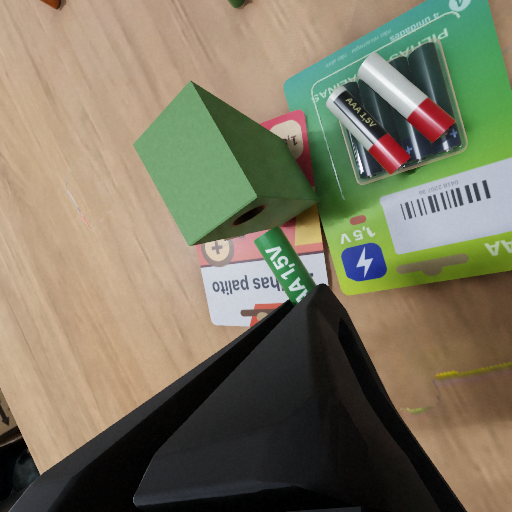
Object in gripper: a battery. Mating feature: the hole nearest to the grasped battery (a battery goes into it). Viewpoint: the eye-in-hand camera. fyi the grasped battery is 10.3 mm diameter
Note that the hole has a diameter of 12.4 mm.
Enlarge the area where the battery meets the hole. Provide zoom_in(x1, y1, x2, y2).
zoom_in(190, 160, 340, 310)
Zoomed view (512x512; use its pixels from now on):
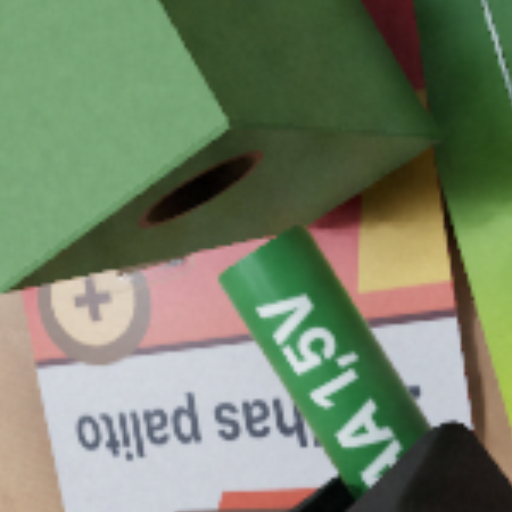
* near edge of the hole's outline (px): [193, 179]
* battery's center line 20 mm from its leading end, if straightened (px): [360, 426]
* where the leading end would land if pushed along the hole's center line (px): [219, 180]
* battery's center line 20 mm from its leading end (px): [366, 420]
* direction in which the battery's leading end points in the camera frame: [-0.53, -0.85, -0.01]
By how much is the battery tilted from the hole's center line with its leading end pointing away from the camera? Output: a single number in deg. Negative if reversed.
-5
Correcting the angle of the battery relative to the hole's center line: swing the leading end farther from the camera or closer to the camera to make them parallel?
farther
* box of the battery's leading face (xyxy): [214, 220, 302, 276]
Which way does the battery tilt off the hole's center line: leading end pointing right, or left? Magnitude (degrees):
left, 2°
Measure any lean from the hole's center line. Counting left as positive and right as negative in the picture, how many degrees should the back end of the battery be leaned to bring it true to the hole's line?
2°
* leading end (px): [258, 248]
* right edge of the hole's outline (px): [255, 158]
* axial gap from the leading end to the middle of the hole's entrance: 7.8 mm
